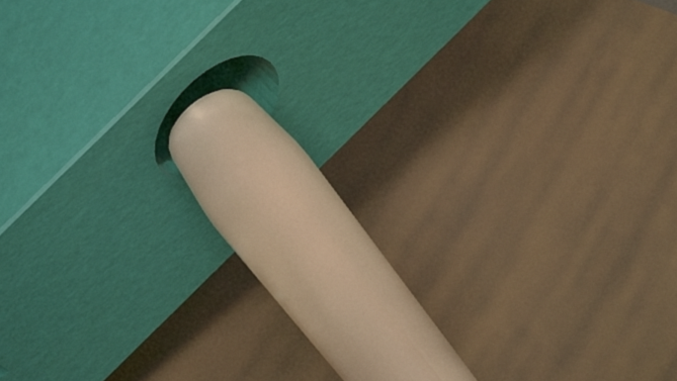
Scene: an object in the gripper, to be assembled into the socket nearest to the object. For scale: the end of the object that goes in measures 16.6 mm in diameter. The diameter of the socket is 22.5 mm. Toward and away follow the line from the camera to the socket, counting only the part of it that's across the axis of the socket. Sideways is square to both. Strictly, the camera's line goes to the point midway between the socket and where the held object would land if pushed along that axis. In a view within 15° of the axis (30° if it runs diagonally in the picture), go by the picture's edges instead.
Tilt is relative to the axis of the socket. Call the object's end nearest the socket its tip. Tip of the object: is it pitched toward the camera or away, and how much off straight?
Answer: Toward, 10.2°
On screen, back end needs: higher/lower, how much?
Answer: Higher, 6.4°
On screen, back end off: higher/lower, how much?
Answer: Lower, 6.4°
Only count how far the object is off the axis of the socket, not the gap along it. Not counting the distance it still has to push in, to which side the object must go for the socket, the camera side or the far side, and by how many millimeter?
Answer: To the far side, 7 mm.
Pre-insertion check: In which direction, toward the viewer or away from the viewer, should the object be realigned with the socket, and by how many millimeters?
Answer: Away from the viewer, 7 mm
